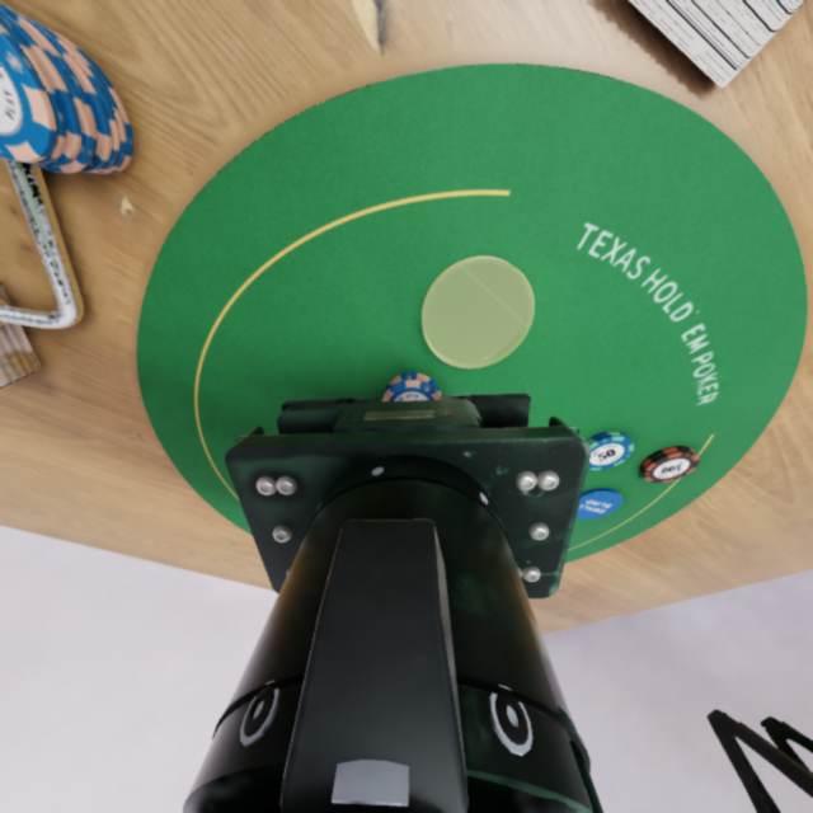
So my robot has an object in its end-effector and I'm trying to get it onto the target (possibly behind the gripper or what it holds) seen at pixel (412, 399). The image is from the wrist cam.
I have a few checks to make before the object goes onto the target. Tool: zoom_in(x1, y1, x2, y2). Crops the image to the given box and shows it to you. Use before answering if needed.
zoom_in(370, 330, 500, 460)
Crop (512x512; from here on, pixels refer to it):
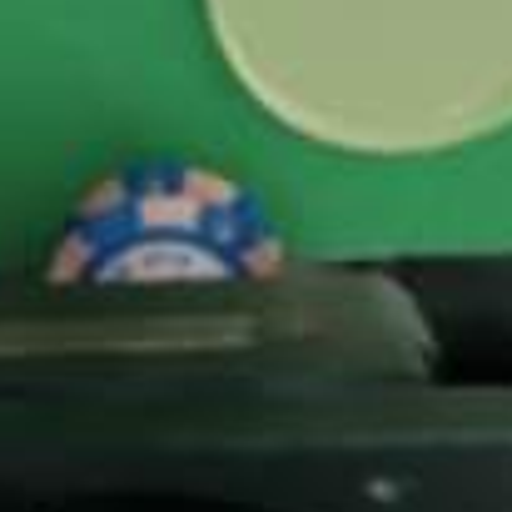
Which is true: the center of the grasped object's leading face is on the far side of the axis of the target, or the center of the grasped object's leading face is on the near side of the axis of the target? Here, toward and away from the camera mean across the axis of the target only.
Near side
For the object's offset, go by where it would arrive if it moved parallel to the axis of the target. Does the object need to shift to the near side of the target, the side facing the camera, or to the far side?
far
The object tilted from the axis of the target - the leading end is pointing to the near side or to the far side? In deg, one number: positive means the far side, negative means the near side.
7
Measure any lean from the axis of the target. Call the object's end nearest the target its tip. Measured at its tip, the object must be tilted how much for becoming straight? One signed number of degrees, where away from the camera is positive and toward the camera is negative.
-7°
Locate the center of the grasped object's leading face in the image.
(165, 303)
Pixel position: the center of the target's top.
(167, 272)
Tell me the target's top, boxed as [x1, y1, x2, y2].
[56, 175, 278, 357]
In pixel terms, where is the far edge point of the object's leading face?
(165, 401)
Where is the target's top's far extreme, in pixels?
(167, 358)
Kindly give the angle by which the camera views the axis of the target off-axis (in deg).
36°
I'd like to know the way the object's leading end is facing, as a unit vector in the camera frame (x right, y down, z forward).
[0.03, -0.51, 0.86]
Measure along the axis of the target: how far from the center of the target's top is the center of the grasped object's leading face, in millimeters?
13 mm
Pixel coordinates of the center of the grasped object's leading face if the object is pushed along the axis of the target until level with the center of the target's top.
(165, 257)
